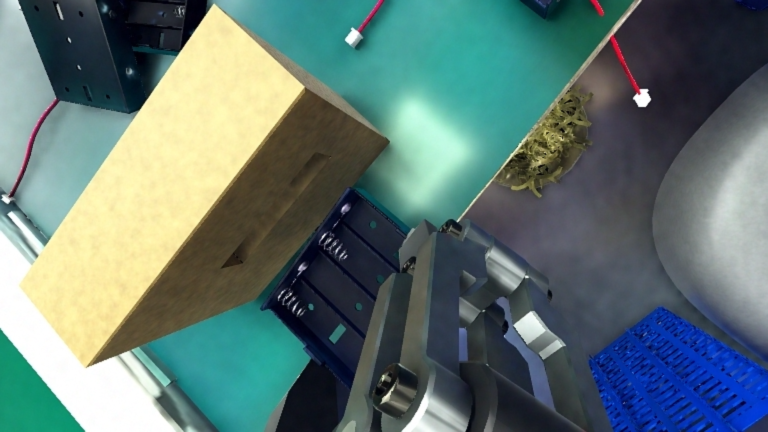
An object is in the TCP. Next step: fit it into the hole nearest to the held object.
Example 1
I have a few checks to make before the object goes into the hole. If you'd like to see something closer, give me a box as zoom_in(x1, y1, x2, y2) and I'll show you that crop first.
zoom_in(170, 110, 420, 360)
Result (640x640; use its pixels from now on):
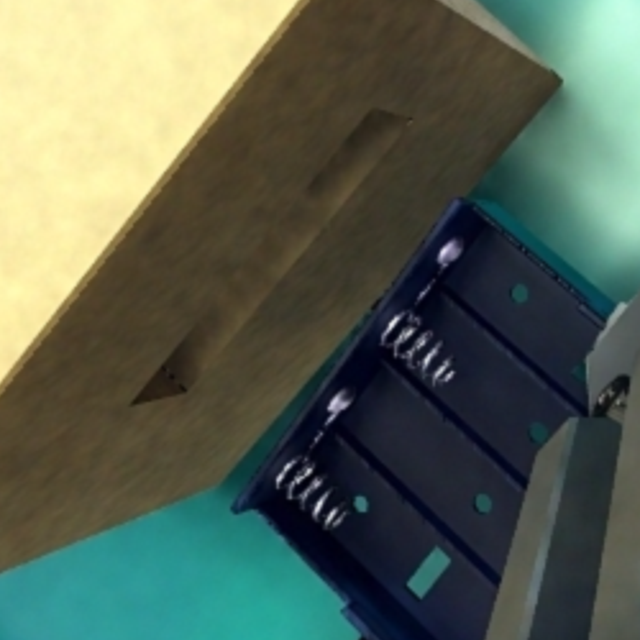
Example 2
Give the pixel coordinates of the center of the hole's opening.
(272, 261)
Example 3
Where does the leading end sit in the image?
(359, 351)
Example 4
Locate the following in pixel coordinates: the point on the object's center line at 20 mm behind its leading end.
(449, 435)
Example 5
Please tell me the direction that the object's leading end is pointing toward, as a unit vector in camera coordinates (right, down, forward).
[-0.74, -0.63, 0.25]
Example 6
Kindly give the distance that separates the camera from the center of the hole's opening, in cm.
17.8 cm
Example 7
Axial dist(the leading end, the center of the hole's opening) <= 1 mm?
No
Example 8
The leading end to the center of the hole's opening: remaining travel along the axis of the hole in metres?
0.021 m
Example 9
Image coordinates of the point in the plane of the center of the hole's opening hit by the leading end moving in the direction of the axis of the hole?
(270, 262)
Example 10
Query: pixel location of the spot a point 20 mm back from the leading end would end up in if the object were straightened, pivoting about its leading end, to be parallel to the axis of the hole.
(446, 440)
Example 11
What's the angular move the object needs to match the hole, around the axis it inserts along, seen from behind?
2.0 degrees clockwise
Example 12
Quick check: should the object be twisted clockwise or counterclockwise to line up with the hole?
clockwise
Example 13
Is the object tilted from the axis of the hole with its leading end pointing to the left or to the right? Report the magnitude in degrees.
2.3° left
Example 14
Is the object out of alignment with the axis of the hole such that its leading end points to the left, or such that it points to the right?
Left
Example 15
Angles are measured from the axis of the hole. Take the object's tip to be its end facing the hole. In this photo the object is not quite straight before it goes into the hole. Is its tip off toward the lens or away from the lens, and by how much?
Away from the lens, 5.2°
